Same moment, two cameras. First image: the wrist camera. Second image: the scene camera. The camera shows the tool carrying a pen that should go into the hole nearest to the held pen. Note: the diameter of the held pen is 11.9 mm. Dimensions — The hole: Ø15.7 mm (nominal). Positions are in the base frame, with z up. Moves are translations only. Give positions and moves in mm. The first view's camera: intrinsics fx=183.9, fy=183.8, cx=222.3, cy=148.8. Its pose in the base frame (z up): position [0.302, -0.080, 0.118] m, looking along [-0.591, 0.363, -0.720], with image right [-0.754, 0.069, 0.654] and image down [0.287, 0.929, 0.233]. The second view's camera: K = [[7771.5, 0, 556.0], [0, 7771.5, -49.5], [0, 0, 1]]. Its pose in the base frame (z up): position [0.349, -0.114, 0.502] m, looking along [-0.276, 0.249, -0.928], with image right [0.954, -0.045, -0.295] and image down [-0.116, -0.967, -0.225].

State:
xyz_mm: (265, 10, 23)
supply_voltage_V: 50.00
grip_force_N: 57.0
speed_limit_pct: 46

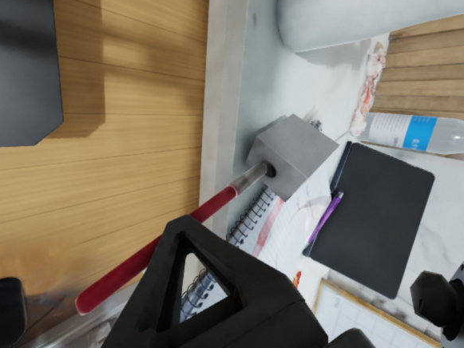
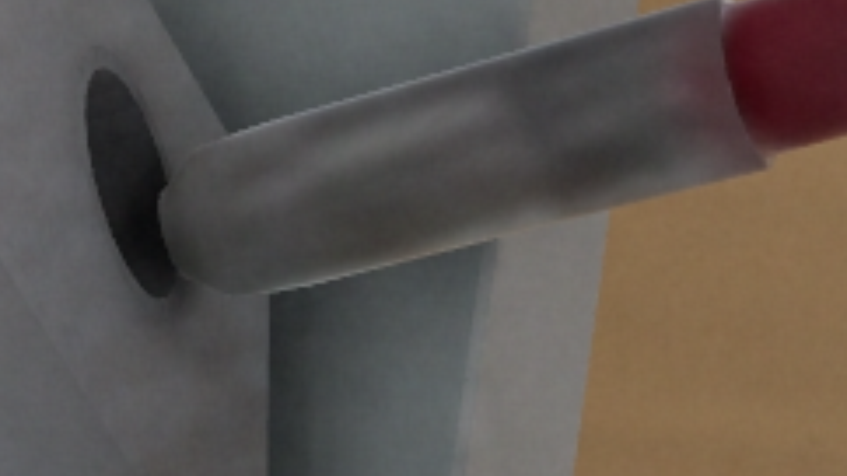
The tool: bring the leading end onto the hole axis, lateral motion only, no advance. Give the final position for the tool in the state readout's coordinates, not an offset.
(265, 13, 26)
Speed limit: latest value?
46%
